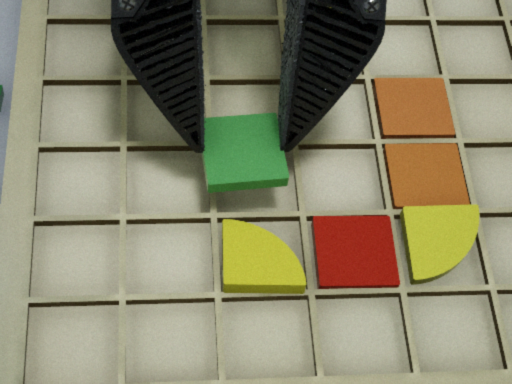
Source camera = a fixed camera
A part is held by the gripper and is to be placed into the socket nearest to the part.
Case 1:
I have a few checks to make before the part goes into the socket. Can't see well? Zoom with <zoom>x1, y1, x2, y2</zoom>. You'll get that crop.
<zoom>170, 80, 350, 260</zoom>
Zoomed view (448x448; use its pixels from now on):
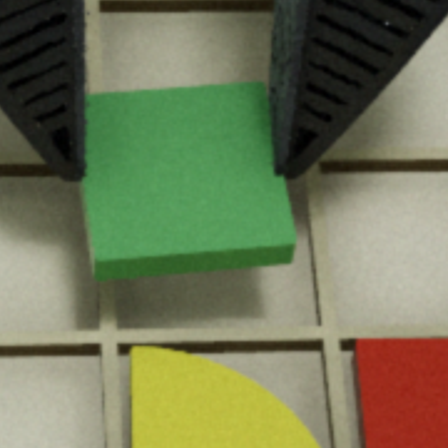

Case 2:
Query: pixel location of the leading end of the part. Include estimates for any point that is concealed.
(179,189)

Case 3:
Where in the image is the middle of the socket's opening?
(212,243)

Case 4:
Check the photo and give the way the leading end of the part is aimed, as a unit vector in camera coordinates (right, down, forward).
[-0.08, 0.53, 0.84]

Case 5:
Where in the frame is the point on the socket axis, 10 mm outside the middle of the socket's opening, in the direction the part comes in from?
(218,202)

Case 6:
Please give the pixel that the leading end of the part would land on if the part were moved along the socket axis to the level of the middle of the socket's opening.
(171,251)

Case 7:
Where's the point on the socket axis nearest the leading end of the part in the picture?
(221,180)

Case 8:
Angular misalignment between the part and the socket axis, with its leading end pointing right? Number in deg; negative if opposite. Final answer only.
0

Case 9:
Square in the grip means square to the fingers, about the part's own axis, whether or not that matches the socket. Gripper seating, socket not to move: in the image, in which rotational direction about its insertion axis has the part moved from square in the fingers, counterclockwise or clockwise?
Counterclockwise

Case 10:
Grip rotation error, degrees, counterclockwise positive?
+5°

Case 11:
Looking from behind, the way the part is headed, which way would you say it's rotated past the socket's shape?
Counterclockwise.

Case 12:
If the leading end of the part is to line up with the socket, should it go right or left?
Right

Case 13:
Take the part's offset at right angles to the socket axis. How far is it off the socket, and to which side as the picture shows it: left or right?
5 mm to the left

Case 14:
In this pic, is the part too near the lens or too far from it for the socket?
Too near

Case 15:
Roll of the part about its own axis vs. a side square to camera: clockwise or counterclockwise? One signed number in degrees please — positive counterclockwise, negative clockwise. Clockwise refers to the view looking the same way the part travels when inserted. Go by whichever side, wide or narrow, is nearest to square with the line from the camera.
15
